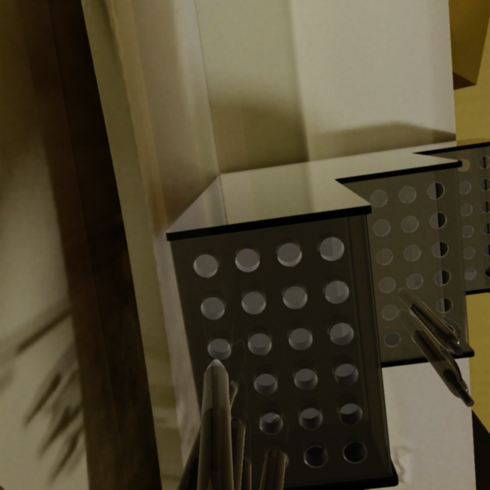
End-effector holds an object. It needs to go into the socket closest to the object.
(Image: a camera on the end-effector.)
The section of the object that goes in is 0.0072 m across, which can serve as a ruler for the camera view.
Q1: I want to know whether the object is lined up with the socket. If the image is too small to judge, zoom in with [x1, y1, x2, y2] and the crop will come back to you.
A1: [170, 310, 270, 410]
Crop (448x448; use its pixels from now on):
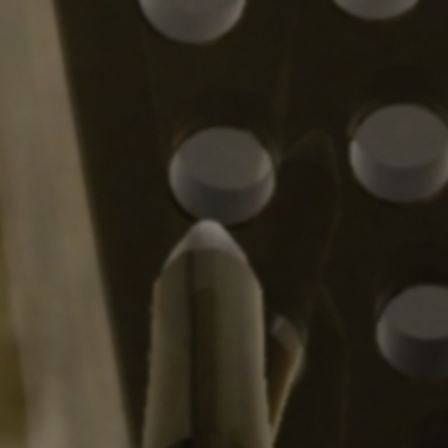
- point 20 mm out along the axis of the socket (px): (203, 257)
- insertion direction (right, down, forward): [0.05, -0.20, 0.98]
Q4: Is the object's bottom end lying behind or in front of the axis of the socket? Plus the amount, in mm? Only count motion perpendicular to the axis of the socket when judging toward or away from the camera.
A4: 3 mm behind
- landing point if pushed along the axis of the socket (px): (214, 202)
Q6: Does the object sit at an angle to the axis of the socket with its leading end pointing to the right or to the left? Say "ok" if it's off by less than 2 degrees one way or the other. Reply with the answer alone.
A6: left
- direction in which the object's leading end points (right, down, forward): [-0.05, -0.17, 0.98]
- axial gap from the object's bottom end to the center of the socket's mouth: 8 mm
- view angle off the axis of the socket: 23 degrees
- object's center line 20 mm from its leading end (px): (206, 315)
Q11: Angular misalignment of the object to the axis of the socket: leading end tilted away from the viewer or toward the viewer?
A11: away
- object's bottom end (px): (207, 234)
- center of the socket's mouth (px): (221, 177)
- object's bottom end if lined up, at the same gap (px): (214, 208)
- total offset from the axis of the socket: 3 mm
